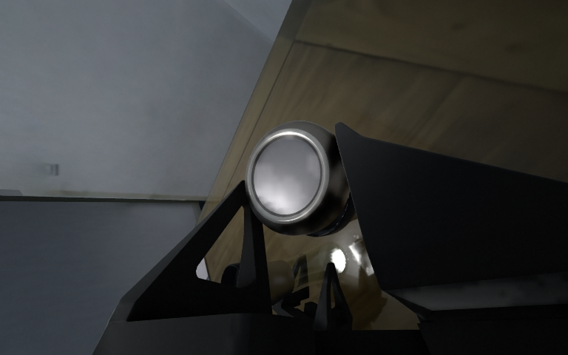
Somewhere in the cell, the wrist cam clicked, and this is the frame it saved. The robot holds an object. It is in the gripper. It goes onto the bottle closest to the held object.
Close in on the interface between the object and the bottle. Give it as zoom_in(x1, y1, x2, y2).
zoom_in(230, 80, 440, 290)
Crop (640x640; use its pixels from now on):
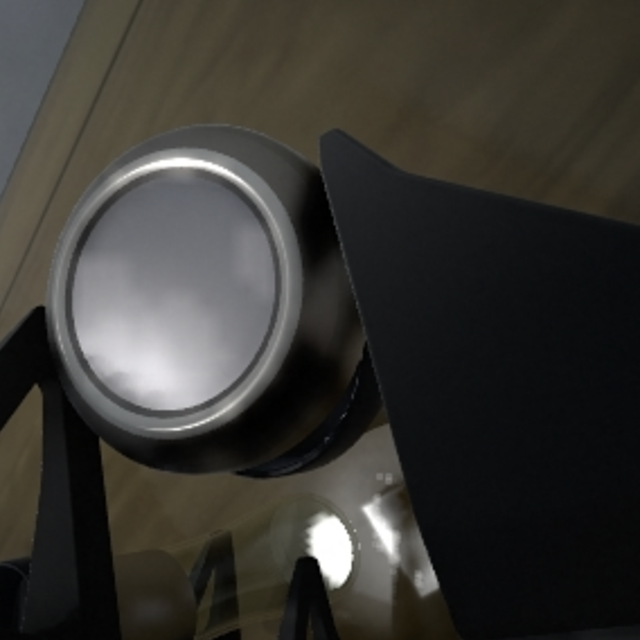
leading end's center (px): [195, 298]
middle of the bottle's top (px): [244, 343]
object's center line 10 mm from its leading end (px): [168, 291]
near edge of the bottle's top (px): [369, 362]
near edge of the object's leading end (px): [371, 317]
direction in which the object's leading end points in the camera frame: [0.52, 0.12, 0.84]
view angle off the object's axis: 29°

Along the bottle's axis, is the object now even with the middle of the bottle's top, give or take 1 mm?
no
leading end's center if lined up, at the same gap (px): [169, 336]
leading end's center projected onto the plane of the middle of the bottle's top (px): [269, 310]

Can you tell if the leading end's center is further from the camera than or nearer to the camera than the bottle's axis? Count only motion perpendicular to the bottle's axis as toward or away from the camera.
nearer

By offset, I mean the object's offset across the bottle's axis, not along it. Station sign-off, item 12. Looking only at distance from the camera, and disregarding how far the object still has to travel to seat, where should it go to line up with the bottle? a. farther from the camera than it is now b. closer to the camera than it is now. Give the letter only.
a

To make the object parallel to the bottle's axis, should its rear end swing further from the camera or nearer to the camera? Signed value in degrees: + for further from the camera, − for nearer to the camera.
15

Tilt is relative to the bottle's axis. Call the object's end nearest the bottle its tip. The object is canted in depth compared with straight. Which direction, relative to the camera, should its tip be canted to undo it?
Toward the camera

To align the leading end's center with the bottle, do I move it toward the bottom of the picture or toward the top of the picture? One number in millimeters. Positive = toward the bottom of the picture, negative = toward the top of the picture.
8.0

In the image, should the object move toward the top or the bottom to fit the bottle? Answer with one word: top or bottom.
bottom
